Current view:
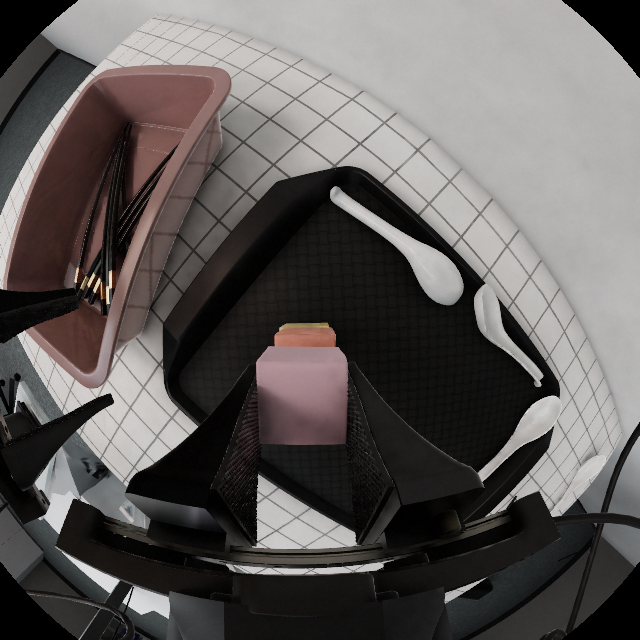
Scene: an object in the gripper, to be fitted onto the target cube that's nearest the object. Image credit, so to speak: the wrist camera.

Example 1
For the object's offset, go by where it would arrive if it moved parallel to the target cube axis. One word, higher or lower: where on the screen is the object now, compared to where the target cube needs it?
lower
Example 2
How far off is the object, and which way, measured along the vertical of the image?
2.8 mm toward the bottom
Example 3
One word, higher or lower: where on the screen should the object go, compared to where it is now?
higher
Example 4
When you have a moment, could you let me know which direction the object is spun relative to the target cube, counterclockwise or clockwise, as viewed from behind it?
Clockwise
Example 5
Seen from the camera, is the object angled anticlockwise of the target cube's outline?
No
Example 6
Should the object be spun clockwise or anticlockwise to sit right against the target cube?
anticlockwise
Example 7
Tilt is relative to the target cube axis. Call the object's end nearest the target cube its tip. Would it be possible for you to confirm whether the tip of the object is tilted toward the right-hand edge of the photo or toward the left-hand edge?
It is tilted toward the left-hand edge.
